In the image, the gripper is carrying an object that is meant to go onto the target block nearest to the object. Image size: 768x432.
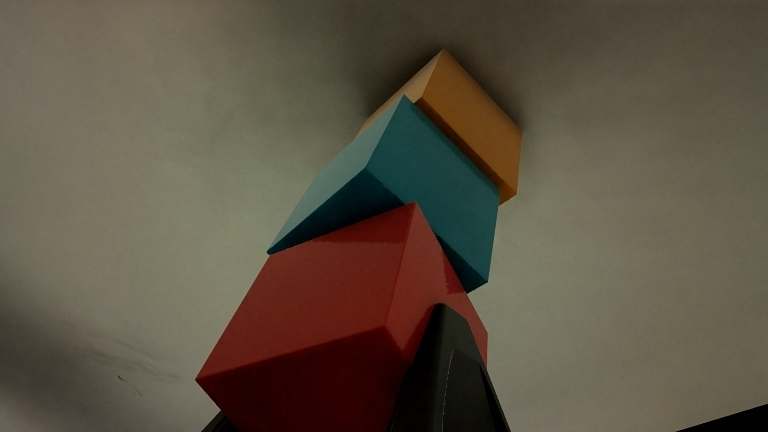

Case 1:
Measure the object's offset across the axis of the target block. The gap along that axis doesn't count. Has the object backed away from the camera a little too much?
Yes
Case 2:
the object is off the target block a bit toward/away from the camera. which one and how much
away, 4 mm
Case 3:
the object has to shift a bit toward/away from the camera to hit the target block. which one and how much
toward, 4 mm
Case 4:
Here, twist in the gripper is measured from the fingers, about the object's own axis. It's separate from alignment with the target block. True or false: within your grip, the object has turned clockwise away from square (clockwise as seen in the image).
True
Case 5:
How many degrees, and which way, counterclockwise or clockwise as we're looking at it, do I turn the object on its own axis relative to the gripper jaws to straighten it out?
2 degrees counterclockwise
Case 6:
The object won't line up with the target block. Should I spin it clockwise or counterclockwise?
Spin it 18° counterclockwise.
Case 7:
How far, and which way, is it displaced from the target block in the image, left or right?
4 mm right
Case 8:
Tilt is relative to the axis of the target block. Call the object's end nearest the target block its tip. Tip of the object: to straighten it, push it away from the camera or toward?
Toward
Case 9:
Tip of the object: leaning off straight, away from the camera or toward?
Away
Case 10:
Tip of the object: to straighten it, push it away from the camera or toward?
Toward
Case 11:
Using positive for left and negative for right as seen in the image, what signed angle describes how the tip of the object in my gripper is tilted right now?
2°
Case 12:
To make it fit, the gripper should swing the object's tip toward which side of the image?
Right
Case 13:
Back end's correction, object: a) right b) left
b
